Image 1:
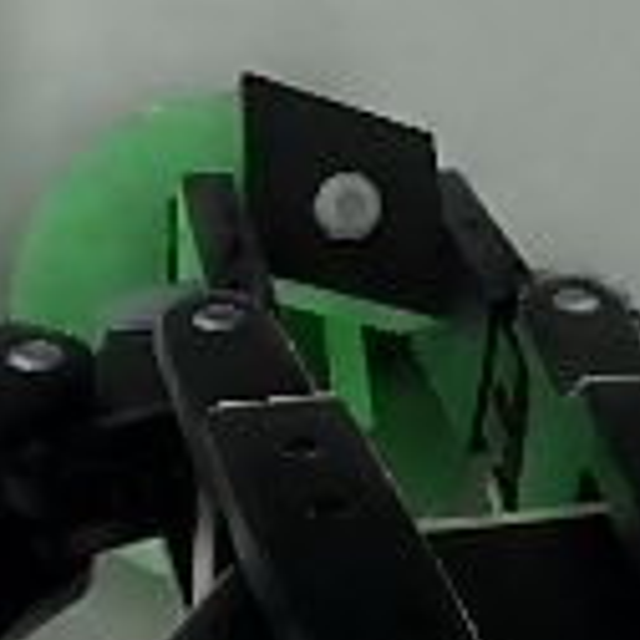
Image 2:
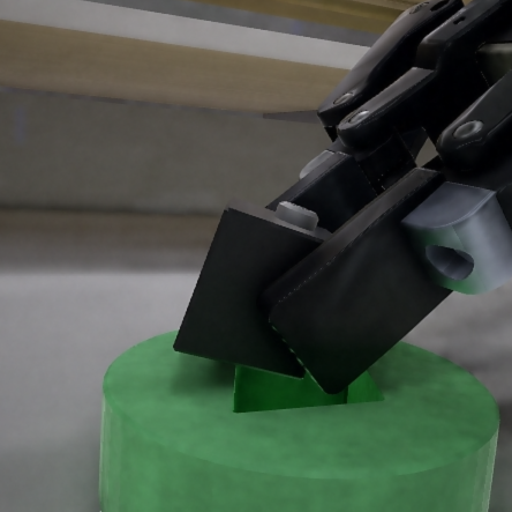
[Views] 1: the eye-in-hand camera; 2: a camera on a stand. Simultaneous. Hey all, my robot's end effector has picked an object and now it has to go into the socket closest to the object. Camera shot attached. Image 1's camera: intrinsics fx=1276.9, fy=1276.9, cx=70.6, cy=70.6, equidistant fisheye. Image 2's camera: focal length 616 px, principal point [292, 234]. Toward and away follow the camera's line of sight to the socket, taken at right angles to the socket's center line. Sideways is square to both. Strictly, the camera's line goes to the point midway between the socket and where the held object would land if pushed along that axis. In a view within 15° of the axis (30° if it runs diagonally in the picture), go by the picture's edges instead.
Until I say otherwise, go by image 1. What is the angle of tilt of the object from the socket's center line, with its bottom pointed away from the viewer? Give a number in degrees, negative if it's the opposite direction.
16
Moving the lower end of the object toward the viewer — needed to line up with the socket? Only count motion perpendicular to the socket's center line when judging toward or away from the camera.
yes
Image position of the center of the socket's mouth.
[268, 311]
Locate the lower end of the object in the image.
[310, 224]
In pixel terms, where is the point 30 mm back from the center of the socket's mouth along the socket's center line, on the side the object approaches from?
[323, 221]
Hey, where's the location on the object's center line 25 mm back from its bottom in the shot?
[348, 194]
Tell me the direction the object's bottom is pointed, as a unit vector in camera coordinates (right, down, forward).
[0.00, 0.26, 0.97]
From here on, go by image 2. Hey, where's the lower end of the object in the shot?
[237, 342]
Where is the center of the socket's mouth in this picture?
[301, 374]
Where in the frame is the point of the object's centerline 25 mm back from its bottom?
[285, 219]
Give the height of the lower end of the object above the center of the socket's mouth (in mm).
4.9 mm
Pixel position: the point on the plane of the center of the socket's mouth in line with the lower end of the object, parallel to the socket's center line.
[236, 367]
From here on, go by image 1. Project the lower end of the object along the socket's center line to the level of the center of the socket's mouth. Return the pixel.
[301, 239]
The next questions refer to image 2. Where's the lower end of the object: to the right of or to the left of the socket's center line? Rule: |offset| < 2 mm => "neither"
left
